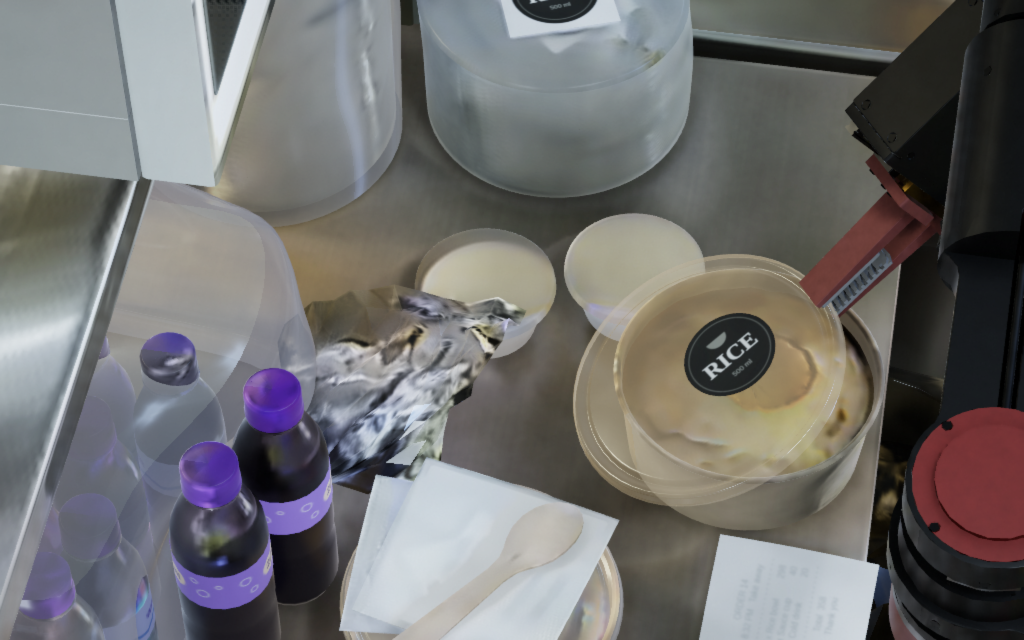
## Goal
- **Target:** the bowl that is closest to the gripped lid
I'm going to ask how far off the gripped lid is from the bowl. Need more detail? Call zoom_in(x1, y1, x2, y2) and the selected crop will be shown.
zoom_in(430, 90, 980, 640)
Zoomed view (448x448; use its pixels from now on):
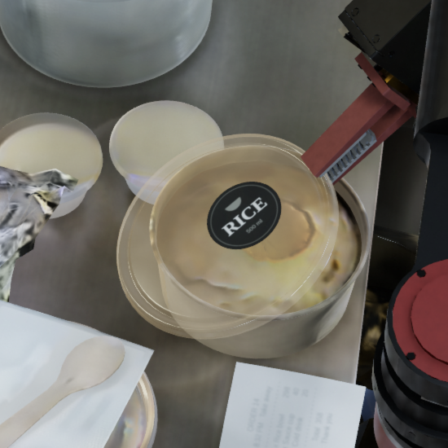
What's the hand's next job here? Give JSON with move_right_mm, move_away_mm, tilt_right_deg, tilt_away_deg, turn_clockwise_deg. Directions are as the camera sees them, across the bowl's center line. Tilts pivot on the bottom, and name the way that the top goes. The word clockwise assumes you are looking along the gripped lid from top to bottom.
{"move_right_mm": 21.2, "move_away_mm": 38.7, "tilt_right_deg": 22, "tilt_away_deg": 6, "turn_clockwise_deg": 0}
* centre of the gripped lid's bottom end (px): (226, 235)
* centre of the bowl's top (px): (259, 229)
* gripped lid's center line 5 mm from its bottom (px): (223, 231)
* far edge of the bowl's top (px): (265, 144)
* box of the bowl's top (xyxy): [150, 145, 370, 318]
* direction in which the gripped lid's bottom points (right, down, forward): [0.39, 0.52, 0.76]
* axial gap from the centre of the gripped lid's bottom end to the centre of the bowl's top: 40.9 mm
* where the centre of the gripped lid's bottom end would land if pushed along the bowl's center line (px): (223, 273)
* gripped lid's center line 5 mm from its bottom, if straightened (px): (226, 230)
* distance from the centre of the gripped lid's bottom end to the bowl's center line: 44.1 mm
